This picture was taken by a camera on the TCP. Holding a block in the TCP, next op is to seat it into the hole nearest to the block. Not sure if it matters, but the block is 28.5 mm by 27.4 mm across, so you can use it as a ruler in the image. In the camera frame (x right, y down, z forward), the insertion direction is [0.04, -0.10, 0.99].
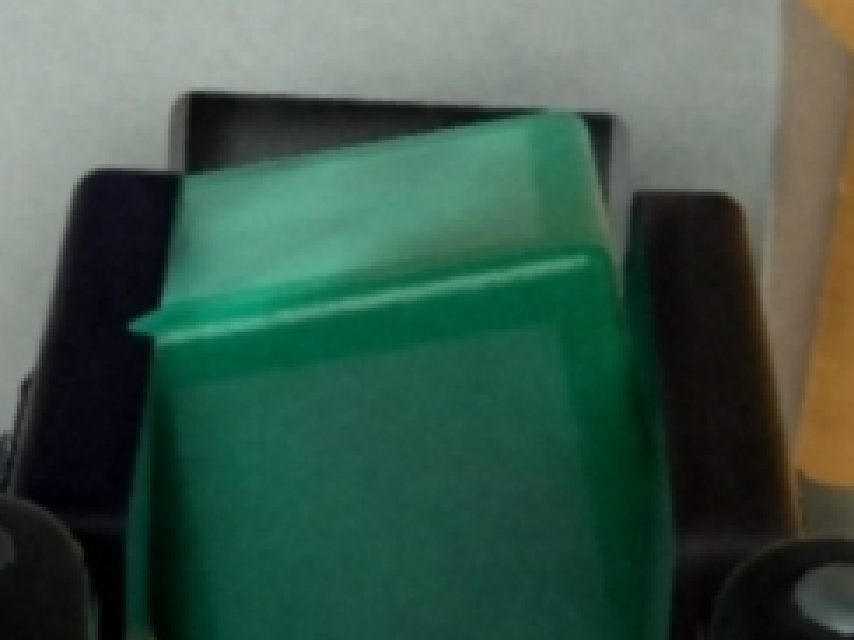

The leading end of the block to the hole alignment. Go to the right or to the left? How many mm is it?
1 mm left
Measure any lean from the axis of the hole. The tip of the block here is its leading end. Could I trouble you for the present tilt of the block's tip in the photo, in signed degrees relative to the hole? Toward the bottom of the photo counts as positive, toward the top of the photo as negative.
-6.1°
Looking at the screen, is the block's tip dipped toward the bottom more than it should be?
No
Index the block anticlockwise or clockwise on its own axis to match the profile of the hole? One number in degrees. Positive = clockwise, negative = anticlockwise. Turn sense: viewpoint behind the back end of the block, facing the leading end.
+13.8
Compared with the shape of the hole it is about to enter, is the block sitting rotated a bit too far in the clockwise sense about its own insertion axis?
No
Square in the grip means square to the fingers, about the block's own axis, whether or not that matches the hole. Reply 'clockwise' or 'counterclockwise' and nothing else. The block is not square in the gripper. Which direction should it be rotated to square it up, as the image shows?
clockwise
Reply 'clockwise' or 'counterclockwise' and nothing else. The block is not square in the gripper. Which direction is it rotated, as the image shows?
counterclockwise
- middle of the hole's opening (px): (389, 319)
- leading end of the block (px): (396, 347)
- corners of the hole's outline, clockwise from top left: (171, 89), (632, 114), (605, 546), (151, 519)
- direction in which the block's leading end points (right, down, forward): [0.03, -0.21, 0.98]
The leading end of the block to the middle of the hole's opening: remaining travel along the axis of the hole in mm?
Unclear when looking along the axis: probably 4 to 26 mm. A side view would settle it.
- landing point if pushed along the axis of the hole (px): (397, 318)
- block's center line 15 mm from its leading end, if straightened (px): (394, 407)
